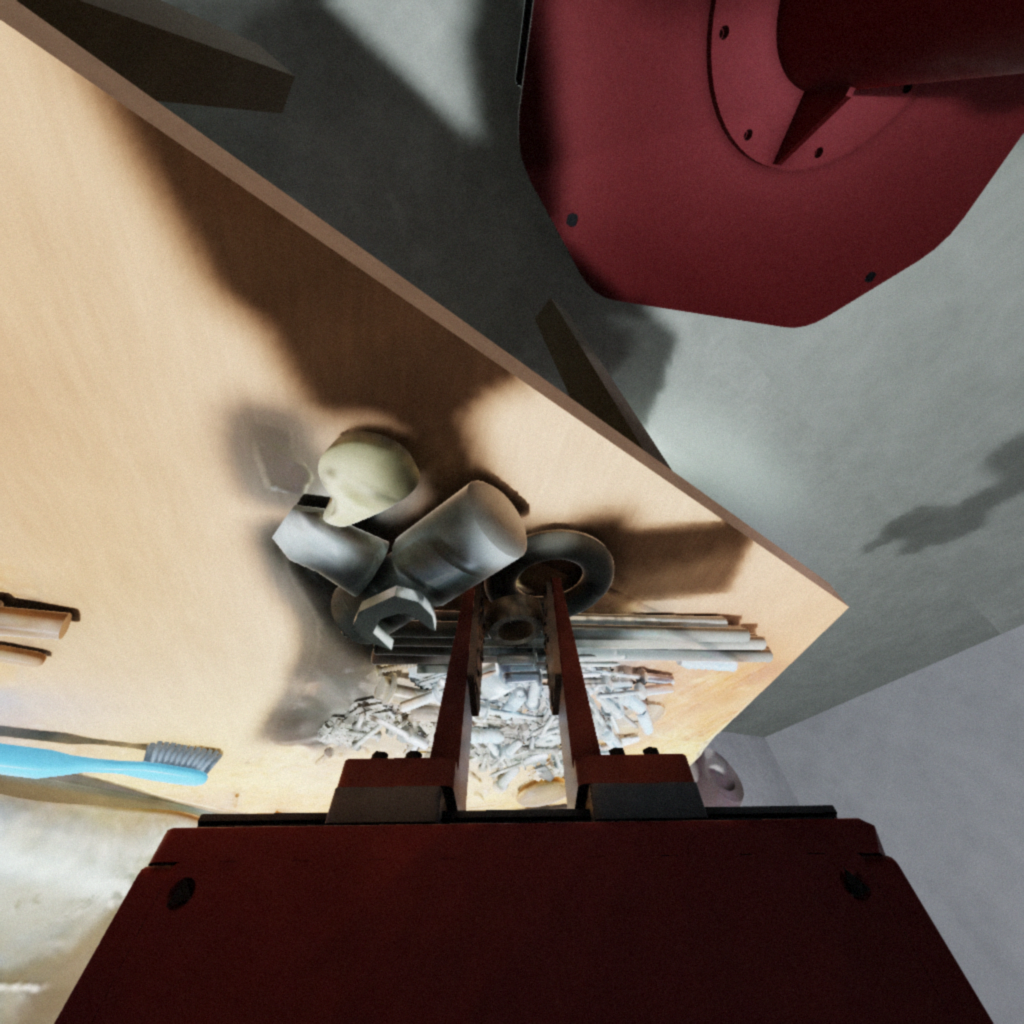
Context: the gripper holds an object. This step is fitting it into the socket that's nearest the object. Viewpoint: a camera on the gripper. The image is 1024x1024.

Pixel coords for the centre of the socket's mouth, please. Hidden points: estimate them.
(551, 588)

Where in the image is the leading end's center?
(513, 612)

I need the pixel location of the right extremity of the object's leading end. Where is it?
(542, 607)

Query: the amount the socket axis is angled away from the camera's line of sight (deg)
53°

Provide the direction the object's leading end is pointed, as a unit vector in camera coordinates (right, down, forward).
[-0.11, -0.67, 0.73]

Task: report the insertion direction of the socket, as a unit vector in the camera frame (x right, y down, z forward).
[-0.11, -0.66, 0.74]

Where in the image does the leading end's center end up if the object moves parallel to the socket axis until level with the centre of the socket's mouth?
(512, 605)

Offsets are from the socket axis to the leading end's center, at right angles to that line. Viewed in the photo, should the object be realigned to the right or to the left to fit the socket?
Right

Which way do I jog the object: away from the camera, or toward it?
toward
